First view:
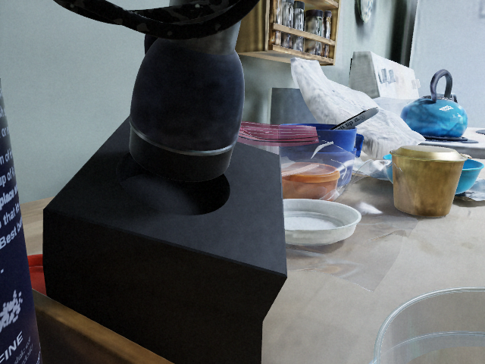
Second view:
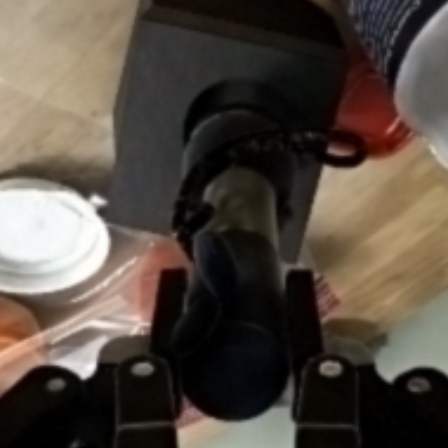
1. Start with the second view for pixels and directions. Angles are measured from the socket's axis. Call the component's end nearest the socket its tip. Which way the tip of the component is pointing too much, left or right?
It points too much to the left.
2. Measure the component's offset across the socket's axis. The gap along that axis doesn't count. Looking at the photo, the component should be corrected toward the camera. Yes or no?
Yes
